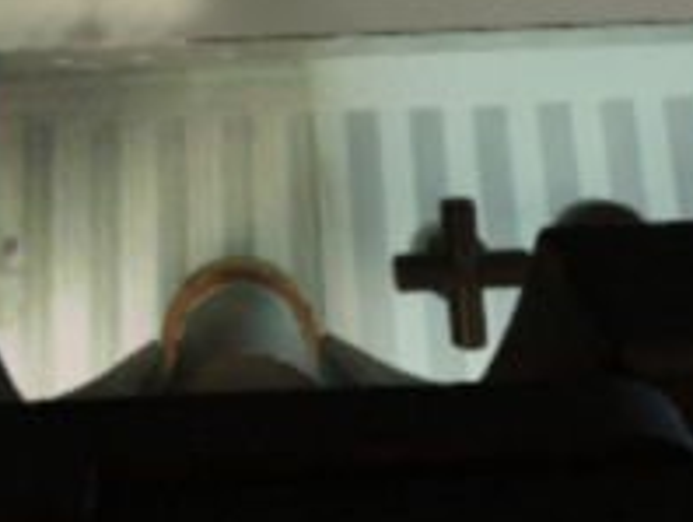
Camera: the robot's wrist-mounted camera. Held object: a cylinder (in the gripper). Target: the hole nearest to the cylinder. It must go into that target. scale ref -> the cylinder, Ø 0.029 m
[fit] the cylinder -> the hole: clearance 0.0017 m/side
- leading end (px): (240, 349)
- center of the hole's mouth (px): (239, 353)
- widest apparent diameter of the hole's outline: 143 px
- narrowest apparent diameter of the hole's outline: 130 px
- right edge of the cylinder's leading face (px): (299, 348)
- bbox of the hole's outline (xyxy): [174, 282, 304, 425]
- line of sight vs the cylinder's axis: 10°
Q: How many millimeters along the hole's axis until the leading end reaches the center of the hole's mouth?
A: Can't tell exactly from this far: roughly 0 to 11 mm. A closer look would help.
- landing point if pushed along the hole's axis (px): (239, 342)
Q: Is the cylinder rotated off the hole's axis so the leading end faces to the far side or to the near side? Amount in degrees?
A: far side, 6°
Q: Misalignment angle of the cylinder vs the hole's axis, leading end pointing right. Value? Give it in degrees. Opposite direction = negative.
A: -1
